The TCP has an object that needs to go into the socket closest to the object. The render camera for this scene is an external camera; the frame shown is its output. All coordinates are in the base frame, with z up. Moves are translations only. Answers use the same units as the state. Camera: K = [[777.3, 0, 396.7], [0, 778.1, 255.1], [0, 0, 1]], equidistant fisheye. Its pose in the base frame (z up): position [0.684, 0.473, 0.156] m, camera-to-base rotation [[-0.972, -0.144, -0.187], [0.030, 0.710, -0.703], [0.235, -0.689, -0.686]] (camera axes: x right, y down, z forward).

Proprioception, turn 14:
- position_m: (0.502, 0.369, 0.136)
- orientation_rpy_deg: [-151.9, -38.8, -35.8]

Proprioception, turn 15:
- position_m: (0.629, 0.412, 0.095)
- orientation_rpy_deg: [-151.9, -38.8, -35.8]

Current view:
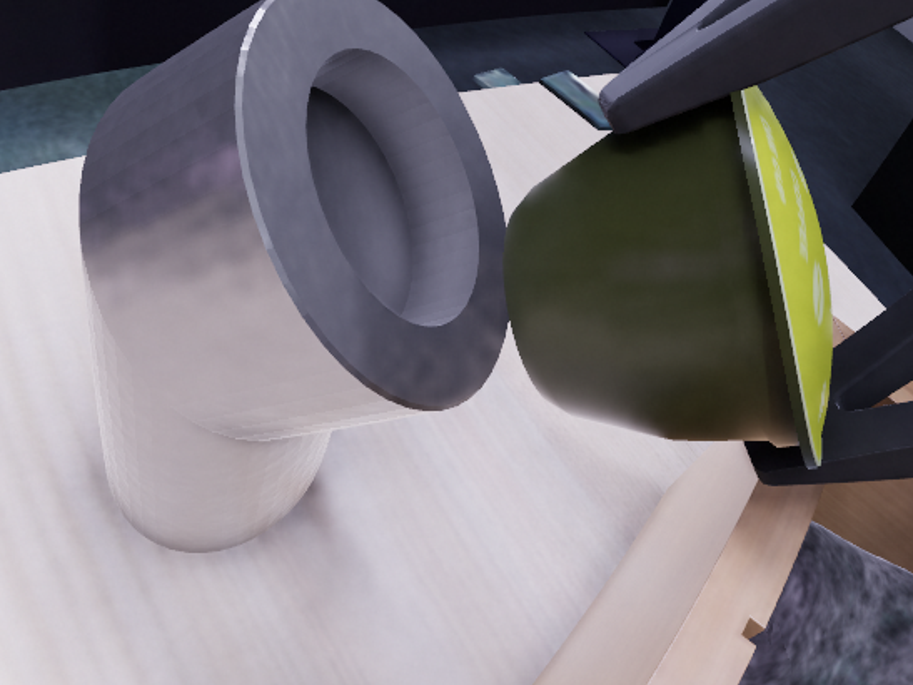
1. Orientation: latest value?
[-151.9, -38.8, -35.8]
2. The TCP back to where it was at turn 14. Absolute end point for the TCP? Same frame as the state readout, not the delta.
(0.502, 0.369, 0.136)
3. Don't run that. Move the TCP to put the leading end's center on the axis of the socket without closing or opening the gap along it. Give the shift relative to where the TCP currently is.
(0.007, -0.019, 0.012)
